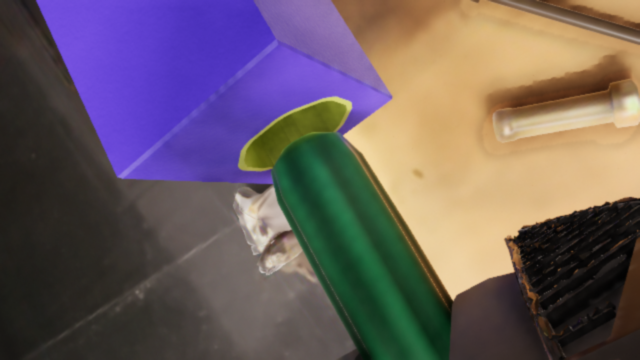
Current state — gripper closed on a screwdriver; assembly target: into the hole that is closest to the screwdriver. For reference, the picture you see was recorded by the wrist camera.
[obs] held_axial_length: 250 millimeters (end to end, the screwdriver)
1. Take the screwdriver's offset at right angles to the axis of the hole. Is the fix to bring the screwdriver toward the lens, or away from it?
Toward the lens, 1.8 mm.
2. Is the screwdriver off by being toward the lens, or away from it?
Away from the lens, 1.8 mm.
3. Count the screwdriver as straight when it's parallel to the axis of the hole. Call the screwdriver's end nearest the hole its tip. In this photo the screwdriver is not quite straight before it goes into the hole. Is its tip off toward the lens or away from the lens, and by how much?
Toward the lens, 6°
